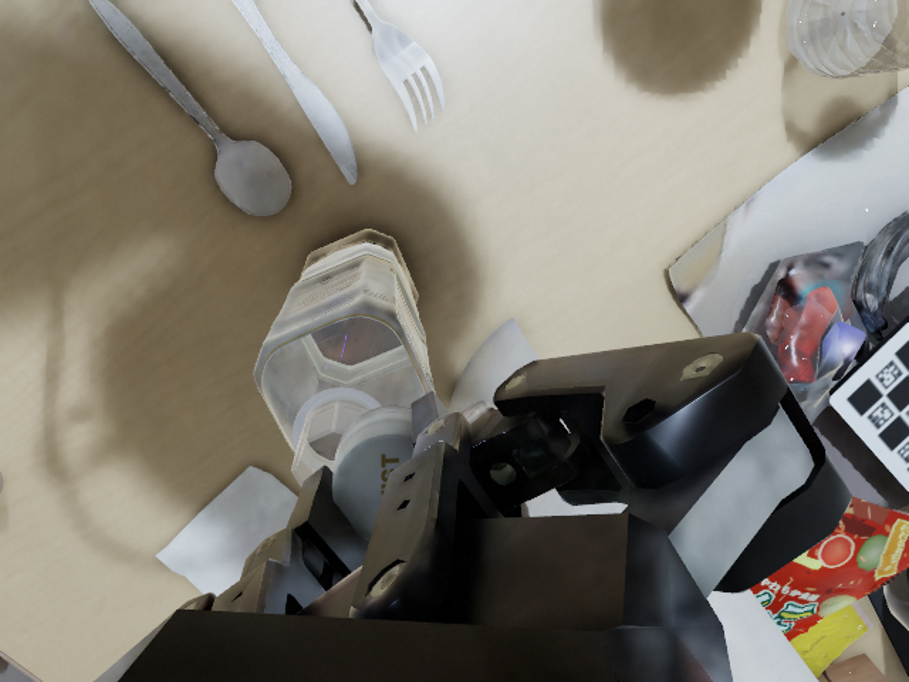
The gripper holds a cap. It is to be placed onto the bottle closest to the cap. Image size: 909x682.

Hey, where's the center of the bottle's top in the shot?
(337, 468)

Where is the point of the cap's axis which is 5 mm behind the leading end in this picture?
(390, 466)

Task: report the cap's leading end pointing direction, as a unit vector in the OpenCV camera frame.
[-0.10, -0.16, 0.98]

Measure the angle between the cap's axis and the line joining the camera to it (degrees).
19 degrees

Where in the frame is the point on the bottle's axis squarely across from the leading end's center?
(335, 479)

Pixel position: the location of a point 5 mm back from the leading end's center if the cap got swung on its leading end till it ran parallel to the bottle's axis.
(390, 469)

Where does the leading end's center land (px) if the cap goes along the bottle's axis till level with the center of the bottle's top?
(390, 449)

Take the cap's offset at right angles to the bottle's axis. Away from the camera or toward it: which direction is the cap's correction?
Away from the camera.

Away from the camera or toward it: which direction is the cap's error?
Toward the camera.

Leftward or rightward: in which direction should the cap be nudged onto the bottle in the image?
Leftward

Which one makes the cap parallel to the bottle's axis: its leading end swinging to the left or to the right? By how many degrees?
left, 1 degree

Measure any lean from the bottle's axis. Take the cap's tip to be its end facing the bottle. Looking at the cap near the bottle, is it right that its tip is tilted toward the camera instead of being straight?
No

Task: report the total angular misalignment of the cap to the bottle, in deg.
11 degrees
